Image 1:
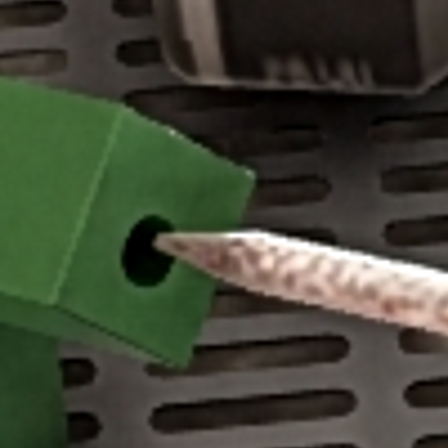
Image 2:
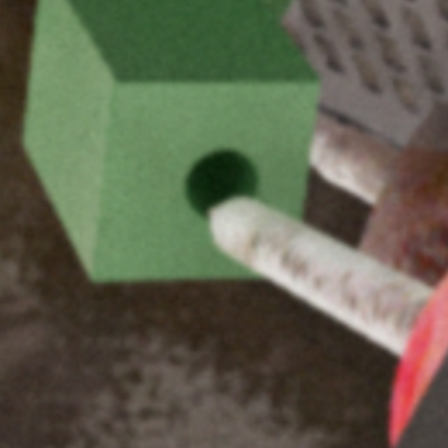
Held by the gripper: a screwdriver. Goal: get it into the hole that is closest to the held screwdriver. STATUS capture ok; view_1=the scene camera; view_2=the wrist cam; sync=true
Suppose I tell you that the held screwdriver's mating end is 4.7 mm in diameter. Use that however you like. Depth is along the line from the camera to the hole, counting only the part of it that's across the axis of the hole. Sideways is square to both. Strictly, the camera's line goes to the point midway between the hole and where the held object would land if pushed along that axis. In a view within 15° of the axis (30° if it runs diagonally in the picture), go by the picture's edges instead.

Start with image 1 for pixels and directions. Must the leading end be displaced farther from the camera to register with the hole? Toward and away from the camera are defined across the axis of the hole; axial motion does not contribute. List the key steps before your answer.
Image 1: leading end at [157, 240], hole at [149, 252]
Image 2: leading end at [216, 213], hole at [222, 184]
Let g be the gap along the axis, d the offset away from image 1's camera, and s the offset downward in image 1
s ≈ -1.1 mm
In image 1 it looks 0.4 mm out along the axis: 0.73 g + 0.69 d = 0.4
In image 2 it looks 1.7 mm out along the axis: 0.5 g - 0.77 d + 0.39 s = 1.7
Solving: g = 2.0 mm, d = -1.5 mm
So: yes
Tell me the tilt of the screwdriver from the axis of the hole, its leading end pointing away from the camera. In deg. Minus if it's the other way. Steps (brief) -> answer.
If it were straight, the screwdriver would be seen about 47° from end-on
It's seen about 66° from end-on
Its tail end leans 66 - 47 = 19° farther from the camera, so its leading end points closer to the camera
So: -19
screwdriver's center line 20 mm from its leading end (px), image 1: [372, 288]
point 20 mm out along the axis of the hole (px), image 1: [321, 294]
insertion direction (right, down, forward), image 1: [-0.70, -0.18, 0.69]
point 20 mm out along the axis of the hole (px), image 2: [292, 295]
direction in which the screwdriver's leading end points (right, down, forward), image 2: [-0.24, 0.06, 0.97]
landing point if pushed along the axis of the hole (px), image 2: [209, 203]
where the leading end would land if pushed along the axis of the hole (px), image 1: [140, 236]
